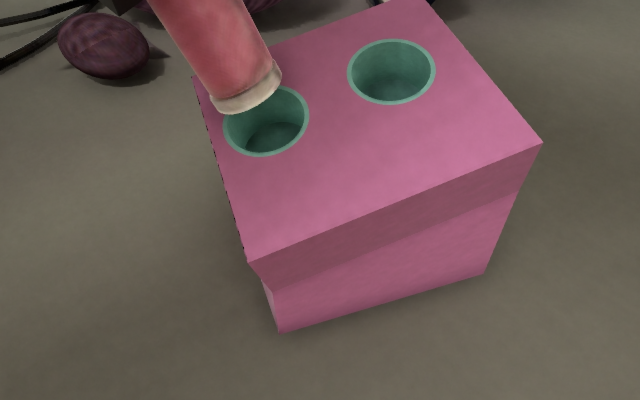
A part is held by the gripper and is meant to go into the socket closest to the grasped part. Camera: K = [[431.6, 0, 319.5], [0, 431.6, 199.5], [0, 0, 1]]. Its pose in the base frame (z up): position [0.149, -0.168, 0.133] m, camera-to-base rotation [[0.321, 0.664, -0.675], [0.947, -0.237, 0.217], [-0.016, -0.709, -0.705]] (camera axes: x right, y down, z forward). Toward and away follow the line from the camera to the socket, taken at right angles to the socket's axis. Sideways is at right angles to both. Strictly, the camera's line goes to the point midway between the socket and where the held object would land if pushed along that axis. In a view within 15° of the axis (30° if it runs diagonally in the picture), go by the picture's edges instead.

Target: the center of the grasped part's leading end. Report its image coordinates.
(249, 91)

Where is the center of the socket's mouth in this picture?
(265, 119)

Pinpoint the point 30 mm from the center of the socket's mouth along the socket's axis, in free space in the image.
(230, 32)

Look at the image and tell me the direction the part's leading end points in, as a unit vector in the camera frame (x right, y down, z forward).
[0.39, 0.67, 0.64]

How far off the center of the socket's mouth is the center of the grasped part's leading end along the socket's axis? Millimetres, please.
6.0 mm

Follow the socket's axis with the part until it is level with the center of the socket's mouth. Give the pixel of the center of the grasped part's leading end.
(255, 105)

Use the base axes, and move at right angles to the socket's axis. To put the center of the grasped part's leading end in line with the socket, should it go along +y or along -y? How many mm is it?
+y, 1.4 mm

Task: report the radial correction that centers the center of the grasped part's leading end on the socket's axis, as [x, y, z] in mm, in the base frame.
[5.9, 1.4, -1.1]

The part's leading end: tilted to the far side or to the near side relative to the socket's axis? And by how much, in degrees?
near side, 21°

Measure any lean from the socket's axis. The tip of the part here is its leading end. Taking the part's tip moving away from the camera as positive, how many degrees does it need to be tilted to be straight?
21°

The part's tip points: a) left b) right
b

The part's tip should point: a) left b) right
a

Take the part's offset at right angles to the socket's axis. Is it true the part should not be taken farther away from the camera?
Yes

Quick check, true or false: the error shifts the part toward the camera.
False

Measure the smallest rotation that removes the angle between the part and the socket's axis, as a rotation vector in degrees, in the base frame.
[-8, 20, 6]

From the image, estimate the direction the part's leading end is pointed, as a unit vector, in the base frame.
[0.14, 0.35, -0.93]

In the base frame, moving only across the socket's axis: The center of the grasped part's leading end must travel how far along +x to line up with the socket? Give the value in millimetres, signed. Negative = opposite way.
5.9
